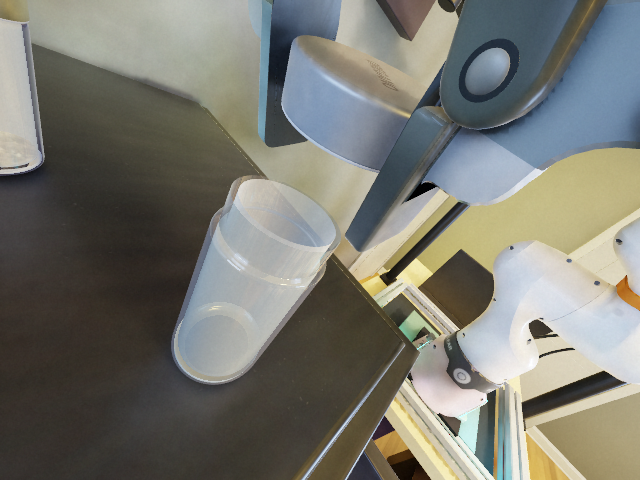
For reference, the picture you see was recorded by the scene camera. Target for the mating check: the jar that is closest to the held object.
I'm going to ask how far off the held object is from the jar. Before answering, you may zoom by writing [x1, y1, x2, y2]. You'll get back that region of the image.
[70, 0, 440, 370]
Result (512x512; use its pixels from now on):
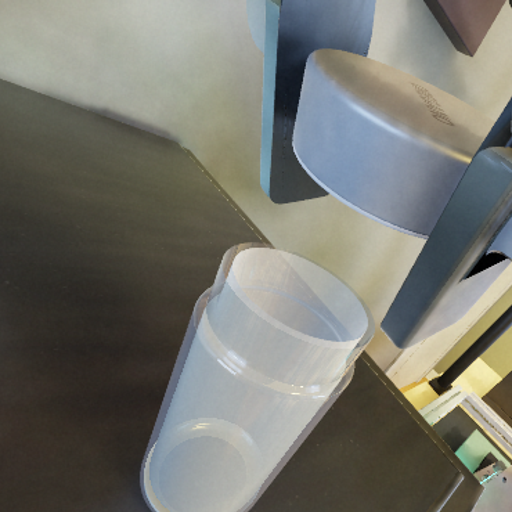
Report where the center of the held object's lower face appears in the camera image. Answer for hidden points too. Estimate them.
[396, 177]
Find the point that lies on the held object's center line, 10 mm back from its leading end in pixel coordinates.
[419, 125]
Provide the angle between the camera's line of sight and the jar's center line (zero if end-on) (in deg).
56°
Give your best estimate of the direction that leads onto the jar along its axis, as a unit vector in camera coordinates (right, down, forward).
[-0.50, 0.72, 0.49]
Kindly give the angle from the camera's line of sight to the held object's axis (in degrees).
71°
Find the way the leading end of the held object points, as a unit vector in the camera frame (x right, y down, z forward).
[-0.32, 0.61, 0.72]
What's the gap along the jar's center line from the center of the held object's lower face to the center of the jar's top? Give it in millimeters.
43.1 mm
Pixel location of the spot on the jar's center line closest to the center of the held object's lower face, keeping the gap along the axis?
[376, 165]
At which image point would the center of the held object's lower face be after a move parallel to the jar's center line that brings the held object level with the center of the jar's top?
[308, 324]
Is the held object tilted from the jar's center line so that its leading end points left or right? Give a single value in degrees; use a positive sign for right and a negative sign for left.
8
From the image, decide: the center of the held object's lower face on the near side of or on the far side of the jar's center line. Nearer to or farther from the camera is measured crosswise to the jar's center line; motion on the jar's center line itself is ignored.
Far side
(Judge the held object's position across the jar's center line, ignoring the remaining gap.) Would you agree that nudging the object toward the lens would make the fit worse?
No
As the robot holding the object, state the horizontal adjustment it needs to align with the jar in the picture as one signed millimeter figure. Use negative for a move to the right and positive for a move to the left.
+4.7 mm
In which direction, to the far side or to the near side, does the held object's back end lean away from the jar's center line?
Near side
